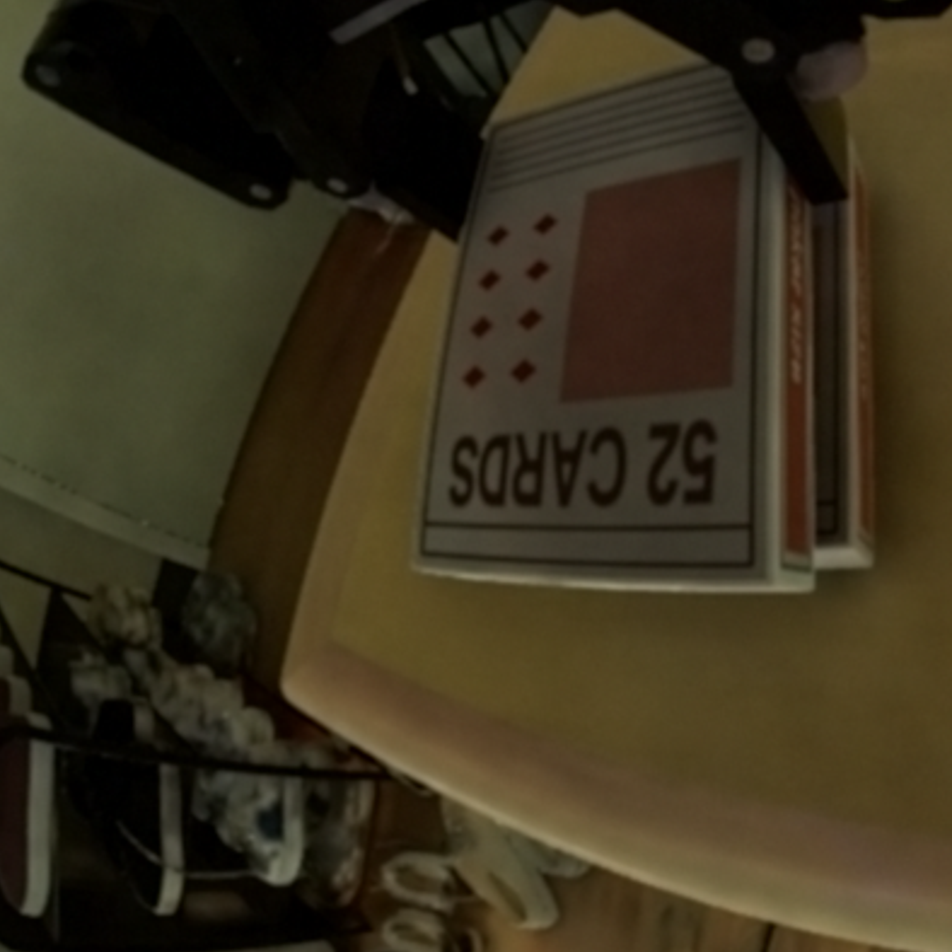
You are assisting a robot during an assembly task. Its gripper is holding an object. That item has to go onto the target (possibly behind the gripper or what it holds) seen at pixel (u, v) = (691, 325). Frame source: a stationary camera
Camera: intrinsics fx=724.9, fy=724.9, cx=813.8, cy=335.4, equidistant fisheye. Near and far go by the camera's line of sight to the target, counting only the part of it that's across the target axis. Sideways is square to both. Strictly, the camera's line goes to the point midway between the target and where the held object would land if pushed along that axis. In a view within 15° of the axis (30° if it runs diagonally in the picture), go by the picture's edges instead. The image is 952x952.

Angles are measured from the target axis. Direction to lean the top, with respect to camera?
Away from the camera.
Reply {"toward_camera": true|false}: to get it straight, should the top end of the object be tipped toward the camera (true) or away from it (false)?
{"toward_camera": false}
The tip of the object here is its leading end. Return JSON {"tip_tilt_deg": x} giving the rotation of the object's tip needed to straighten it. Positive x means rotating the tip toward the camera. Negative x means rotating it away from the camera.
{"tip_tilt_deg": 3.7}
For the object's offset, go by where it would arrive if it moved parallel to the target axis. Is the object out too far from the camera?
No
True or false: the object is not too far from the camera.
True
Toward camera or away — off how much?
3 mm toward the camera.
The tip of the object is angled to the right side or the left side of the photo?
It is angled to the right side.
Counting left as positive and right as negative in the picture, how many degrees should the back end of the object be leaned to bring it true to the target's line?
-6.0°
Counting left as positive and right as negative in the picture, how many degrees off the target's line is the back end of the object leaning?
6.0°
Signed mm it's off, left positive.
8 mm
